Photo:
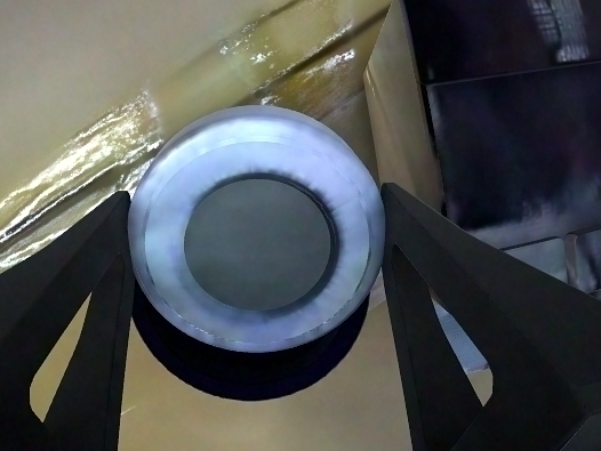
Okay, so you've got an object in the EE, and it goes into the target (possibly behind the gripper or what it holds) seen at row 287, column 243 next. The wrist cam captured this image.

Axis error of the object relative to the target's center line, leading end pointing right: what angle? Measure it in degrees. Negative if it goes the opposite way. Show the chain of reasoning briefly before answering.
Leading end at [256, 224]
10 mm back along its center line: [257, 240]
If it were straight, that would be at [251, 226]
The difference has a component of 5.2 px right
At about 4.33 px/mm, that's 5.2 / 4.33 = 1.2 mm
Its back end leans asin(1.2 / 10) = 7° that way, so its leading end points left
So: -7
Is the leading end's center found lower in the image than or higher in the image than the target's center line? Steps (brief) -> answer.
Leading end at [256, 224], target at [243, 287]
Gap along the axis ≈ 21.2 mm
Pushed straight in, it lands at [264, 220]
Its miss has a component of 67.5 px up in the image
Scale that way ≈ 3.37 px/mm
Offset = 67.5 / 3.37 = 20.0 mm
So: higher
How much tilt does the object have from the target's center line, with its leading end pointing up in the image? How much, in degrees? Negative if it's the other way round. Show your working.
Leading end at [256, 224]
10 mm back along its center line: [257, 240]
If it were straight, that would be at [251, 226]
The difference has a component of 14.4 px down in the image
At about 4.3 px/mm, that's 14.4 / 4.3 = 3.3 mm
Its back end leans asin(3.3 / 10) = 19° that way, so its leading end points up in the image
So: +19
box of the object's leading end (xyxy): [137, 105, 374, 323]
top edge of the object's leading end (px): [257, 105]
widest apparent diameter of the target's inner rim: 207 px
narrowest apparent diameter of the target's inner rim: 198 px
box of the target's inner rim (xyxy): [143, 183, 348, 384]
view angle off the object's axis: 23°
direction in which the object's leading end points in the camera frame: [-0.03, -0.19, 0.98]
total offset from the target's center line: 21.0 mm
